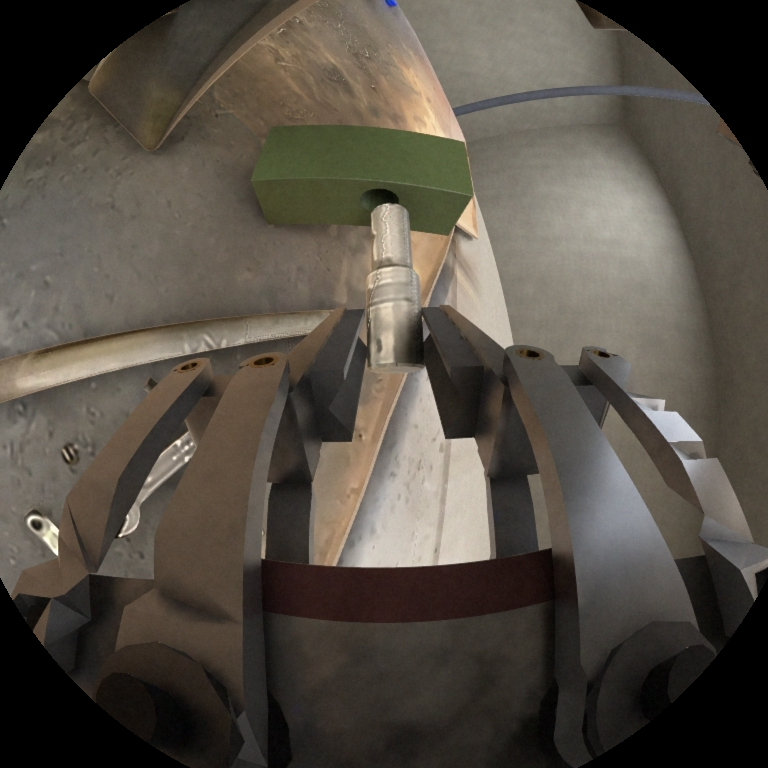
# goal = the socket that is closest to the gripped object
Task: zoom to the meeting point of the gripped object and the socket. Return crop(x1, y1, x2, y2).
crop(290, 170, 490, 370)
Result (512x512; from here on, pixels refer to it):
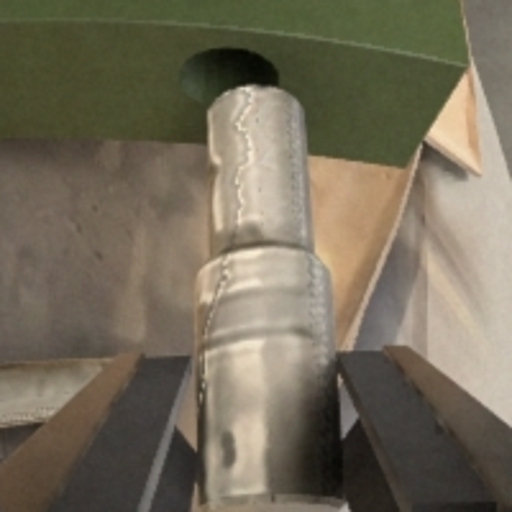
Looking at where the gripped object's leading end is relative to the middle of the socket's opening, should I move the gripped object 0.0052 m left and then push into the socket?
Not yet. Tilt the gripped object's back end 4 degrees left, pivoting on its leading end. Then make that move, and slide it straight in.
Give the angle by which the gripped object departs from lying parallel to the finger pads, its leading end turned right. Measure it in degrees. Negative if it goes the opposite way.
0
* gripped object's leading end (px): (255, 113)
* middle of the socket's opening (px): (228, 79)
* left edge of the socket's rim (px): (177, 78)
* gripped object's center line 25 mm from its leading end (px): (260, 225)
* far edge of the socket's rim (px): (228, 108)
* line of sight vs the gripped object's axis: 52 degrees
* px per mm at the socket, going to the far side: 3.2
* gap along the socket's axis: 0.0085 m
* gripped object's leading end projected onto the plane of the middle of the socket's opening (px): (256, 80)
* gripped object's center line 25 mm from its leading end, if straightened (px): (251, 226)
